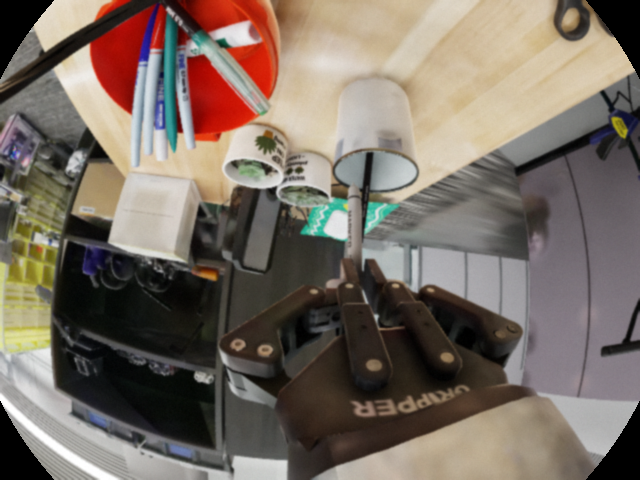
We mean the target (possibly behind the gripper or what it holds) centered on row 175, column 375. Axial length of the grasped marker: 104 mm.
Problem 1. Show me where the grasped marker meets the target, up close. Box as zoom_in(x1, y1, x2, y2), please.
zoom_in(230, 100, 440, 310)
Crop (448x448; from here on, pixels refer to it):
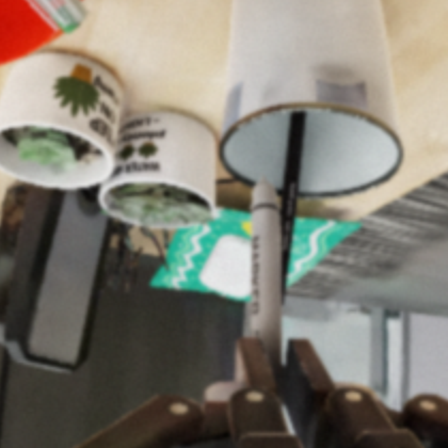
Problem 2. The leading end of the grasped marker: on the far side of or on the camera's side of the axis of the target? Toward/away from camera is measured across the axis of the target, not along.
camera's side
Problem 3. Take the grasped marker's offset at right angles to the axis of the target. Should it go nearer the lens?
No
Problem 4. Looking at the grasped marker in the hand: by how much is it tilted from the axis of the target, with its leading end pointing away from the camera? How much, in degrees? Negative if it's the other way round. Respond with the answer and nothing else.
+9
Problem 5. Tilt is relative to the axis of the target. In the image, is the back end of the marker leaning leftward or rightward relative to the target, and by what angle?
Rightward, 4°
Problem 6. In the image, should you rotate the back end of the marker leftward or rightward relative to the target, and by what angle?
Leftward, 4°
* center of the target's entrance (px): (311, 160)
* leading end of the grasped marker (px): (263, 174)
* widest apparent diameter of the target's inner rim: 174 px
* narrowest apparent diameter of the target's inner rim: 87 px
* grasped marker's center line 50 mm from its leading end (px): (267, 293)
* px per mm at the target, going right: 2.5
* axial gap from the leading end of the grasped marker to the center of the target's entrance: 9.2 mm
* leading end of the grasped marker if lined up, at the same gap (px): (311, 181)
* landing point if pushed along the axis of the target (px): (263, 154)
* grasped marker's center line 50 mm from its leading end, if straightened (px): (257, 300)
